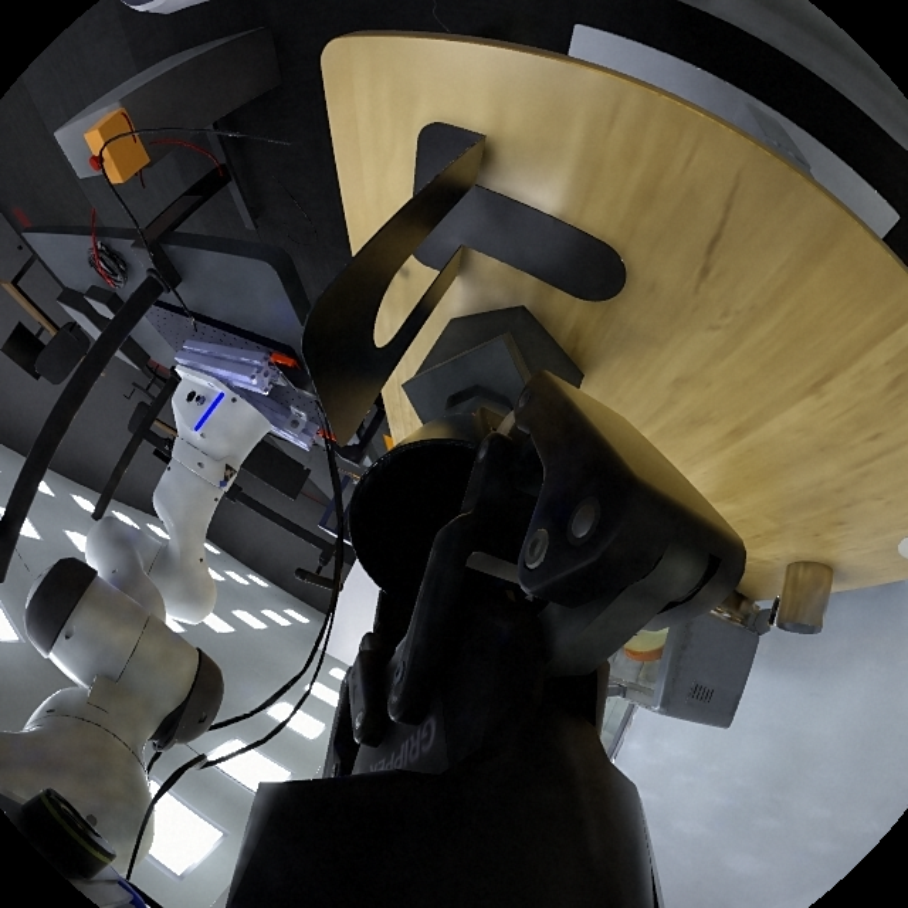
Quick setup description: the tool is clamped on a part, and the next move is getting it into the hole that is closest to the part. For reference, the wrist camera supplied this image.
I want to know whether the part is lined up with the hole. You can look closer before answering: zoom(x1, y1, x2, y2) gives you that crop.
zoom(330, 250, 620, 540)
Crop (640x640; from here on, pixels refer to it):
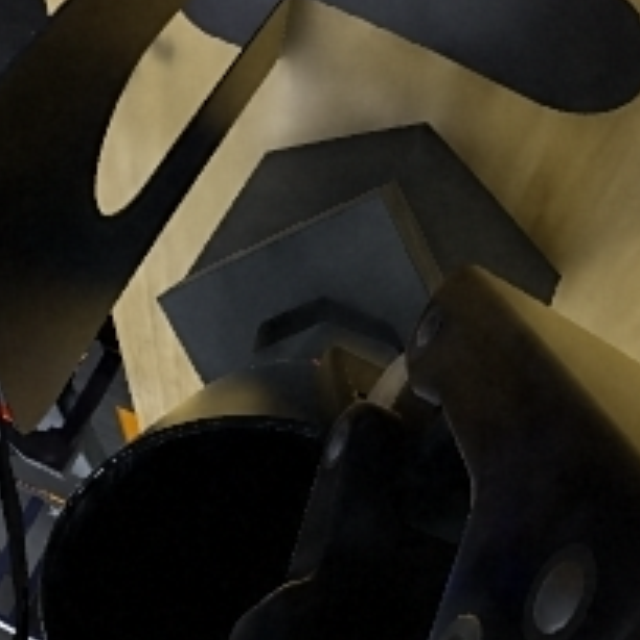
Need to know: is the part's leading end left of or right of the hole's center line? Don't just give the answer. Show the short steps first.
Leading end at (330, 413), hole at (330, 386)
Gap along the axis ≈ 16.2 mm
Pushed straight in, it lands at (344, 391)
Its miss has a component of 13.9 px right
Scale that way ≈ 3.11 px/mm
Offset = 13.9 / 3.11 = 4.5 mm
So: right
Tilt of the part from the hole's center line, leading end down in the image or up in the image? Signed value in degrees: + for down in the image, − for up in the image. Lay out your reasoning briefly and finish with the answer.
Leading end at (330, 413)
50 mm back along its center line: (311, 472)
If it were straight, that would be at (277, 495)
The difference has a component of 26.5 px up in the image
At about 3.48 px/mm, that's 26.5 / 3.48 = 7.6 mm
Its back end leans asin(7.6 / 50) = 9° that way, so its leading end points down in the image
So: +9
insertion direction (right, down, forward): [0.32, -0.45, 0.83]
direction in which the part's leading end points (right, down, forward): [0.15, -0.33, 0.93]
